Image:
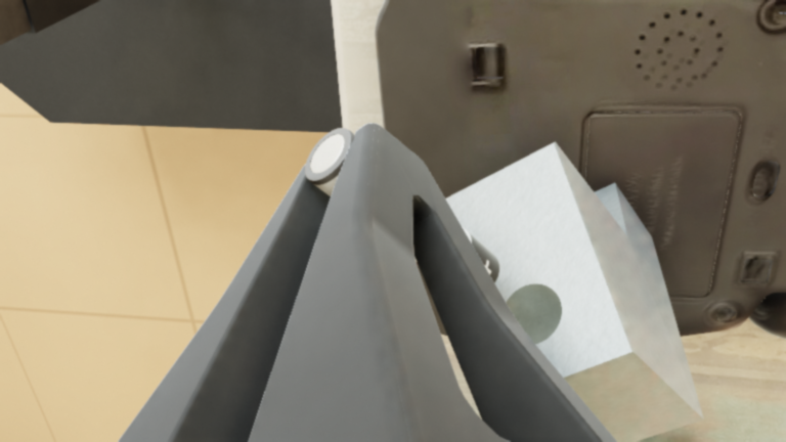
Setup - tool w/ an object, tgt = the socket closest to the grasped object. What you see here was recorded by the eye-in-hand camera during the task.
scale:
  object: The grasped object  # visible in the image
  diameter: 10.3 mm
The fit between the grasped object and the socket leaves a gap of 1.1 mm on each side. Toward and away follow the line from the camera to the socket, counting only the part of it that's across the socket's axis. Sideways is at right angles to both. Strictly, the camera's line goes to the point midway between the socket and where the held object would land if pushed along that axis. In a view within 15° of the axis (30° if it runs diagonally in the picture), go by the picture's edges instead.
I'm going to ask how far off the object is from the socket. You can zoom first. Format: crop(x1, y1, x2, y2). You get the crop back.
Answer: crop(400, 170, 590, 360)
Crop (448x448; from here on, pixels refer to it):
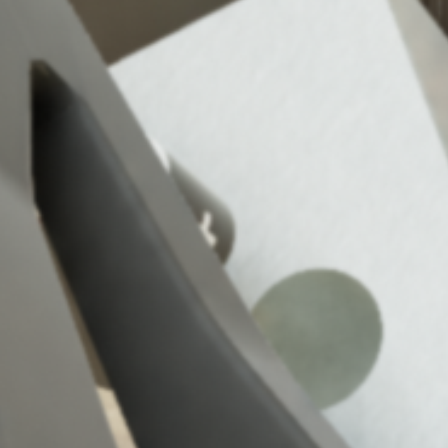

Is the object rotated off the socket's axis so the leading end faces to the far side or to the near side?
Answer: near side

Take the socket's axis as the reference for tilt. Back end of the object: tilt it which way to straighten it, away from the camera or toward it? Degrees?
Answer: Toward the camera, 8.4°

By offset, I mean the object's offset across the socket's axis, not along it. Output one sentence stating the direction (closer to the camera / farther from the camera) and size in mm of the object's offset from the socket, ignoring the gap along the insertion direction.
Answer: The object is 8.8 mm farther from the camera.

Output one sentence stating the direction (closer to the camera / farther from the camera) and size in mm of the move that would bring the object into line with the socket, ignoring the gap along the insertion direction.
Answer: Move it 8.8 mm closer to the camera.

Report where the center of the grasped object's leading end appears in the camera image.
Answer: (193, 255)

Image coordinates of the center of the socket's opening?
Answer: (309, 339)

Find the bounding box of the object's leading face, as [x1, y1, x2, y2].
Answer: [143, 202, 245, 309]

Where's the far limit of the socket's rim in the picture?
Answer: (259, 298)

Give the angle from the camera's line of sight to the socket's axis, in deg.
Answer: 31.6 degrees

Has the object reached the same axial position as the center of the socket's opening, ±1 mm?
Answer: no

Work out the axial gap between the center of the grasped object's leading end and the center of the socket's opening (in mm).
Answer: 7.6 mm

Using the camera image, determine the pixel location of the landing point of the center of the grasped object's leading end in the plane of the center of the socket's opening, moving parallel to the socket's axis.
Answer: (235, 288)
